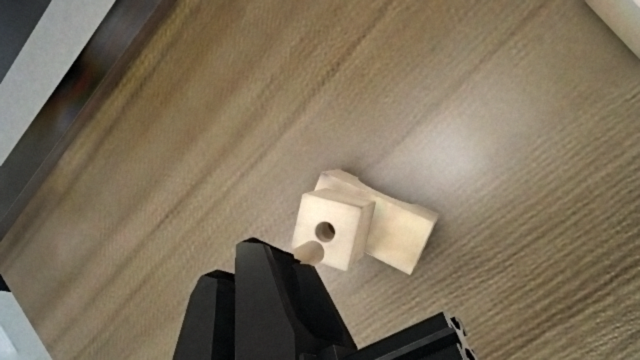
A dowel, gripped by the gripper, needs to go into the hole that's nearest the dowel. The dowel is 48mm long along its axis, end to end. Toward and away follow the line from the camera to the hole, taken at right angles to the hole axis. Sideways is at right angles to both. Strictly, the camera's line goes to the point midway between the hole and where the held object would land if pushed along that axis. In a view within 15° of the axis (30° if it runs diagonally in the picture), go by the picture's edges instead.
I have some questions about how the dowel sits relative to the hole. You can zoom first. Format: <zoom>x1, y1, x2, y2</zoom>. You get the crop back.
<zoom>290, 180, 390, 280</zoom>
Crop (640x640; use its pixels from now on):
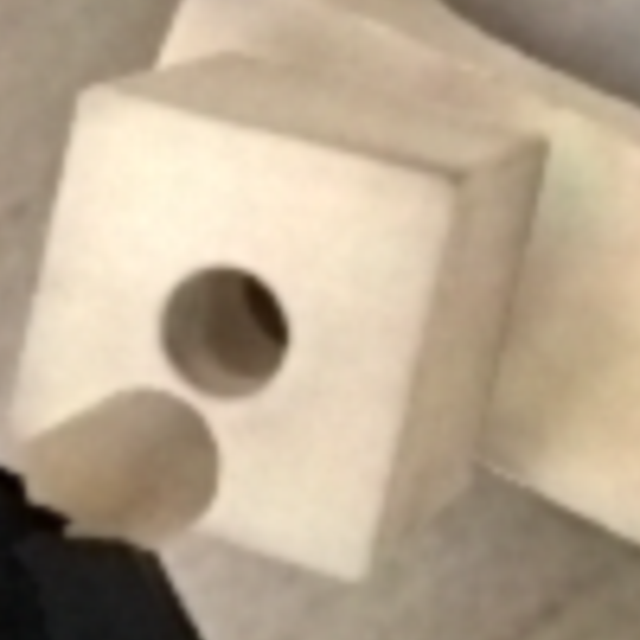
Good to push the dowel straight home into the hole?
No. Move the dowel 4.8 mm up in the image and 3.6 mm farther from the camera. Then push it straight in.
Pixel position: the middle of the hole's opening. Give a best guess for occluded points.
(222, 333)
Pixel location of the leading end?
(151, 460)
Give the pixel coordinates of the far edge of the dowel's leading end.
(91, 494)
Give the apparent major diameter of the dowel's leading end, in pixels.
154 px
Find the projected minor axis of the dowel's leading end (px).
138 px
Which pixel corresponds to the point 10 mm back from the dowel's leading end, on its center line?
(86, 500)
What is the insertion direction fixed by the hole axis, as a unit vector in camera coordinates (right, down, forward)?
[0.35, -0.07, 0.93]
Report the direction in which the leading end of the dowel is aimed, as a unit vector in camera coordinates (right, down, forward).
[0.36, -0.07, 0.93]
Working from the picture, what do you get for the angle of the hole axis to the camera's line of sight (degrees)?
23°
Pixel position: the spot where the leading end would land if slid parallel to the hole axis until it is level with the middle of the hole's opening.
(297, 369)
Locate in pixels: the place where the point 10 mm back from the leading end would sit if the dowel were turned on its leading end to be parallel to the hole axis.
(88, 500)
